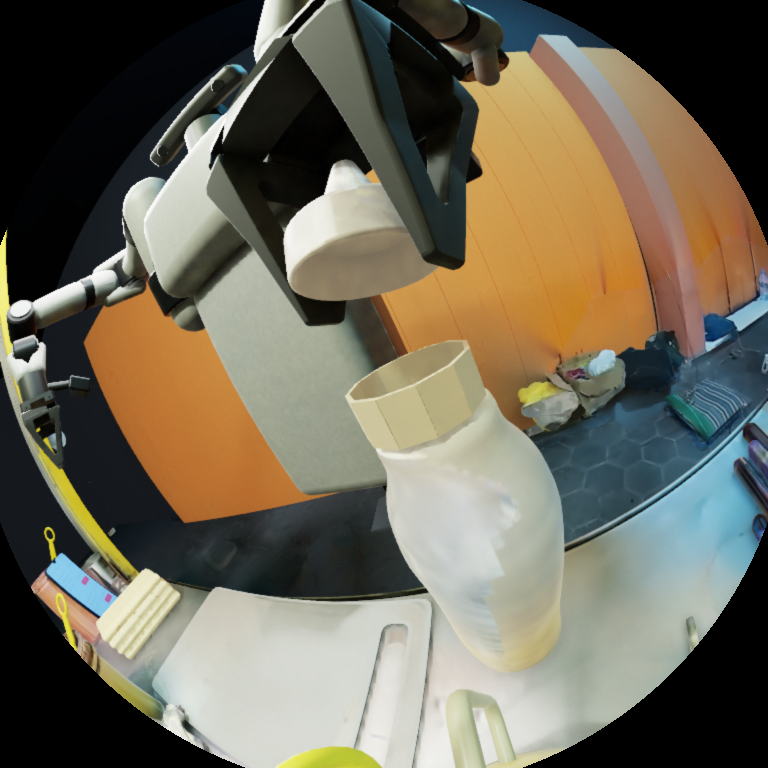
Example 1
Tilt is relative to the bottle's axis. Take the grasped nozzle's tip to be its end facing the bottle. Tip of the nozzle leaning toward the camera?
Yes
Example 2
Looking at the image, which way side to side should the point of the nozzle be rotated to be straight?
Right
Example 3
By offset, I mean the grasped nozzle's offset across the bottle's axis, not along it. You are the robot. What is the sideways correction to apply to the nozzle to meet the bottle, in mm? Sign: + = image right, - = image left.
-1.3 mm
